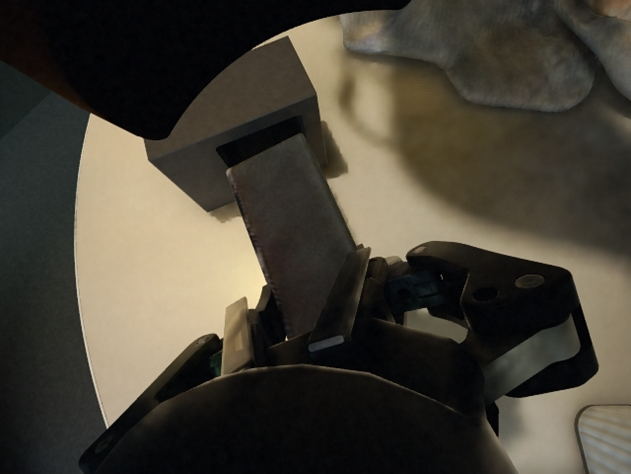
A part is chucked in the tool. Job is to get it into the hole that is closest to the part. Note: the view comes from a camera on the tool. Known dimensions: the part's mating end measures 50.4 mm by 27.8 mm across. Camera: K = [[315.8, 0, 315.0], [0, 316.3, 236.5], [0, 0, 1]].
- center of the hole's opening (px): (265, 146)

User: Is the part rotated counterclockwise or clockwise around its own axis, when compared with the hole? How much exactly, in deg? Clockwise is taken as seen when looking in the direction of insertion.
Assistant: counterclockwise, 9°

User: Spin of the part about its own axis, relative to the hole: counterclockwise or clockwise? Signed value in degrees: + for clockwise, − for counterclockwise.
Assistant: -9
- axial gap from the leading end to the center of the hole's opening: 10.4 mm

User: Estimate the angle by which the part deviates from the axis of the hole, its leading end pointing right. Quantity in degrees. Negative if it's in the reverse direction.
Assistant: -1

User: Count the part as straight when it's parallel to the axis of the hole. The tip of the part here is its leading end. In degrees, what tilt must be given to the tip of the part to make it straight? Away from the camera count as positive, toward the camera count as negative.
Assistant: +5°

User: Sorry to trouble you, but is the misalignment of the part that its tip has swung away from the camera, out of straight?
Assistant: No
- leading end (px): (270, 159)
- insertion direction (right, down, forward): [-0.36, -0.87, 0.34]
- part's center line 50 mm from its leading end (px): (300, 232)
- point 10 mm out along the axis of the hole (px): (270, 159)
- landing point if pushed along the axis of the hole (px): (265, 146)
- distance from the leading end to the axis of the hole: 0.3 mm
